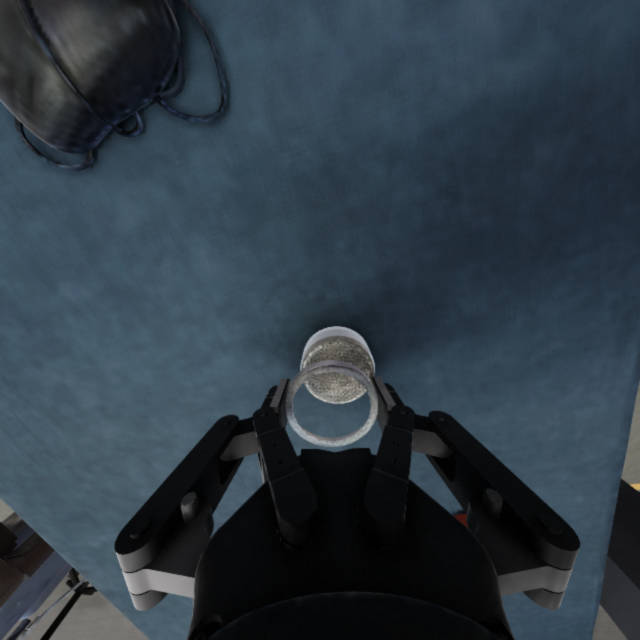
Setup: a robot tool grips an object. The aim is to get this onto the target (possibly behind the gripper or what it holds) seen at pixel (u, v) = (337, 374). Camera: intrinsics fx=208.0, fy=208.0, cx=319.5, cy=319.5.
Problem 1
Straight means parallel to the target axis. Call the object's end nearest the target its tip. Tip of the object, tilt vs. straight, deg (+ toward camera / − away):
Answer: -5°

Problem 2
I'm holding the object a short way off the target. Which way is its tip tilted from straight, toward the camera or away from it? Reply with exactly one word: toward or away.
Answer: away

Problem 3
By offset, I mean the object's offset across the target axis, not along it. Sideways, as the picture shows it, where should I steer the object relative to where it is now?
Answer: Further right

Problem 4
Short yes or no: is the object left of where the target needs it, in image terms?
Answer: Yes

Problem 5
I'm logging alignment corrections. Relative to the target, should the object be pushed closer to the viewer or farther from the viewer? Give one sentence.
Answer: It should be pushed closer to the viewer.

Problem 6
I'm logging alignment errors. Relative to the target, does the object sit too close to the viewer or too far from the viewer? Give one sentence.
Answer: It sits too far from the viewer.

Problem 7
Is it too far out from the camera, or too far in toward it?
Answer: Too far out from the camera, 10.1 mm.
